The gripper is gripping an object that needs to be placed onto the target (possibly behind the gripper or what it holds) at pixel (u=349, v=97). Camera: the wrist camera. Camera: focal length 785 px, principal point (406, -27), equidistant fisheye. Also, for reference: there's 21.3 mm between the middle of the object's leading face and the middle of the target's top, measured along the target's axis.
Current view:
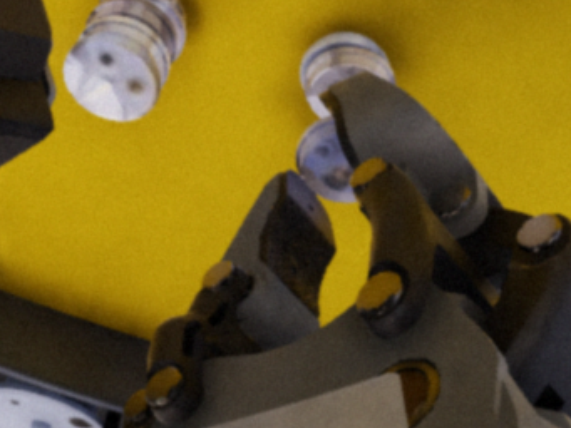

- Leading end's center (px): (346, 153)
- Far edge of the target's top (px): (347, 129)
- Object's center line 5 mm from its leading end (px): (347, 164)
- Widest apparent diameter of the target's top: 84 px
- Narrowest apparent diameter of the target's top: 65 px
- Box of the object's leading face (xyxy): [296, 111, 396, 191]
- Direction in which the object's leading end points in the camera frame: [-0.10, -0.41, 0.91]
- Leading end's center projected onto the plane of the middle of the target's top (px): (348, 101)
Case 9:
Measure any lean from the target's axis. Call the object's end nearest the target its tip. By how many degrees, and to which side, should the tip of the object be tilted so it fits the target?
3.5° to the right
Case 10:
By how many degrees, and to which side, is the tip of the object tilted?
3.5° to the left
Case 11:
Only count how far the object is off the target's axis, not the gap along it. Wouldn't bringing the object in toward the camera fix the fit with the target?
Yes
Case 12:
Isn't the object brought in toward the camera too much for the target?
No
